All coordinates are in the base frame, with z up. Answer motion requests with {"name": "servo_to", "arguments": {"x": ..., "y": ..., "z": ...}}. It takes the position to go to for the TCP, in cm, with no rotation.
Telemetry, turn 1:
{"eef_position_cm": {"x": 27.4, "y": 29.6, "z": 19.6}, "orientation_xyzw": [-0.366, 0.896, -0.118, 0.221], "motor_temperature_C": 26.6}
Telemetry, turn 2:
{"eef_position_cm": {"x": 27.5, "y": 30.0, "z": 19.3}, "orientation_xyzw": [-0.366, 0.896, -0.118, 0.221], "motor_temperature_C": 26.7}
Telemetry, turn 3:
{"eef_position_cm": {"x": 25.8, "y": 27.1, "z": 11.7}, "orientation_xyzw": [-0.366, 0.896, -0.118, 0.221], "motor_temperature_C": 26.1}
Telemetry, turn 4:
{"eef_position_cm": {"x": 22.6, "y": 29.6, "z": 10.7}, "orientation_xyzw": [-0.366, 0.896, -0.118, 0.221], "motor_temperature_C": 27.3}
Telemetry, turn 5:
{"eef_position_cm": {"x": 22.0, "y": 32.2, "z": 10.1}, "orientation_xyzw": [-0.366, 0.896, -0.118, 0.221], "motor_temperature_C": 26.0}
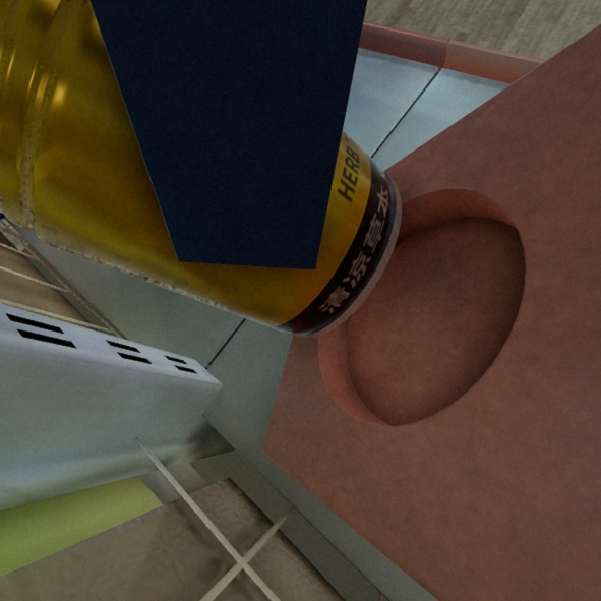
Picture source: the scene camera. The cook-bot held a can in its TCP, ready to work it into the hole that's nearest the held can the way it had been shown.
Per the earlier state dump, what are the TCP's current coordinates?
{"x": 22.0, "y": 32.2, "z": 10.1}
